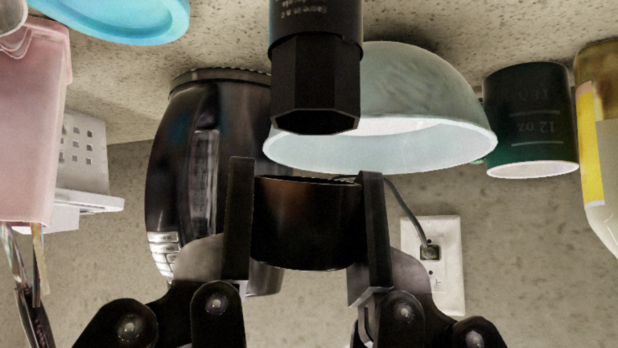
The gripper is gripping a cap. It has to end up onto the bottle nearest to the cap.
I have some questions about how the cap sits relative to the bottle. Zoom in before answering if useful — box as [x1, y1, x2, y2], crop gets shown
[190, 100, 410, 320]
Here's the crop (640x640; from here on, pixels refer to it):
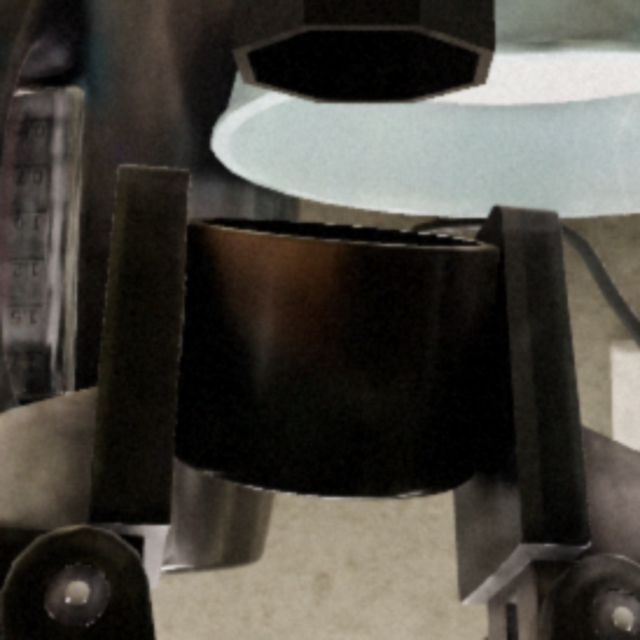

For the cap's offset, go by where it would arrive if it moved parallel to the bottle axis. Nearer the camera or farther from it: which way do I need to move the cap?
Nearer the camera.

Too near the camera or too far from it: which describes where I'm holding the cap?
Too far from it.

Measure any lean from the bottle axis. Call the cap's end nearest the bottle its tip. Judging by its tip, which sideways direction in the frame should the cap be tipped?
Left

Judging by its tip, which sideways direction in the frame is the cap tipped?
Right

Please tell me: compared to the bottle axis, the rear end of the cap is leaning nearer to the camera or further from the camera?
further
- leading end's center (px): (341, 229)
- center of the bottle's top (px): (363, 68)
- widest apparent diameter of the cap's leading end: 317 px
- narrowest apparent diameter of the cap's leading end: 20 px
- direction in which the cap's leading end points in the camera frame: [0.10, -0.99, -0.05]

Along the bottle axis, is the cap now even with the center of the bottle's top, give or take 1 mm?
no
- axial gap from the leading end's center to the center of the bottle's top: 16 mm
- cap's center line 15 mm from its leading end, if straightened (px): (339, 371)
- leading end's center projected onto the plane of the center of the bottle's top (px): (343, 84)
